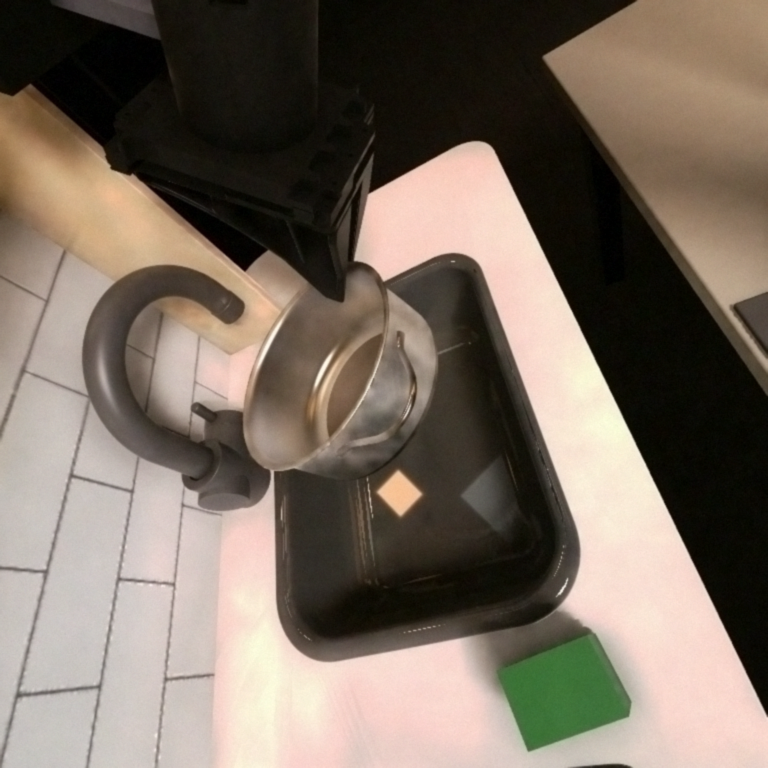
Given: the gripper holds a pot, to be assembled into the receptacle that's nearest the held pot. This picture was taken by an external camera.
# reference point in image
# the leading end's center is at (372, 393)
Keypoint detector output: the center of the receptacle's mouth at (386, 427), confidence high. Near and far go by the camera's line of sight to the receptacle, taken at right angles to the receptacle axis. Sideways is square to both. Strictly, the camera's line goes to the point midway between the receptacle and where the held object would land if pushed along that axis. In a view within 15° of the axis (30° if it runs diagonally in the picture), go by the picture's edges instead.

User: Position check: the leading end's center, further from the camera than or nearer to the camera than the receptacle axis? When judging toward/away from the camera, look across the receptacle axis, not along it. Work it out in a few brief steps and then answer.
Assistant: Leading end at (372, 393), receptacle at (386, 427)
Gap along the axis ≈ 21.1 mm
Pushed straight in, it lands at (387, 406)
Its miss has a component of 12.9 px further from the camera
Scale that way ≈ 1.27 px/mm
Offset = 12.9 / 1.27 = 10.2 mm
=> Further
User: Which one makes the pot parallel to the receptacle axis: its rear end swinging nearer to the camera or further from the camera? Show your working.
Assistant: If it were straight, the pot would be seen about 38° from end-on
It's seen about 52° from end-on
Its rear end leans 52 - 38 = 14° further from the camera, so its leading end points nearer to the camera
=> Nearer
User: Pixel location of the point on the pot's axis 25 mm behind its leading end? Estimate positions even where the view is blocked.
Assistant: (341, 378)
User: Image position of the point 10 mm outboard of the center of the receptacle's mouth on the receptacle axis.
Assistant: (379, 422)
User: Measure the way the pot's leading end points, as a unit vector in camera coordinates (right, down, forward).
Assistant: [0.68, 0.37, 0.63]
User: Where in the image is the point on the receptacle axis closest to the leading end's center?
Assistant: (370, 415)
